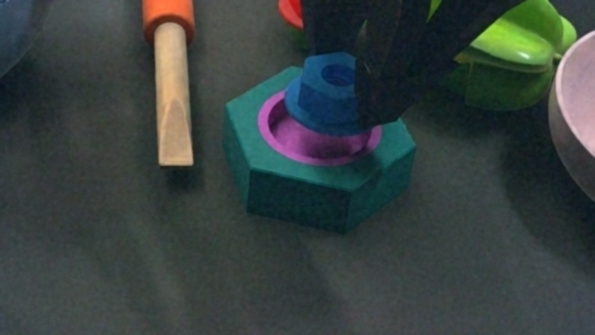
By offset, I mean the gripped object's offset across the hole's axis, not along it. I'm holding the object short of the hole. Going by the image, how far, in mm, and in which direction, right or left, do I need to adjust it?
4.0 mm, left

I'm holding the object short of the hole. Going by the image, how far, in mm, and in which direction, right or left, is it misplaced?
4.0 mm, right

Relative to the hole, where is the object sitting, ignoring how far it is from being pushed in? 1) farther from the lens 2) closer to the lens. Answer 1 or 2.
1

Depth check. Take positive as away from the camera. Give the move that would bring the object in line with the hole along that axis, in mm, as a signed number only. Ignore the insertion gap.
-2.3
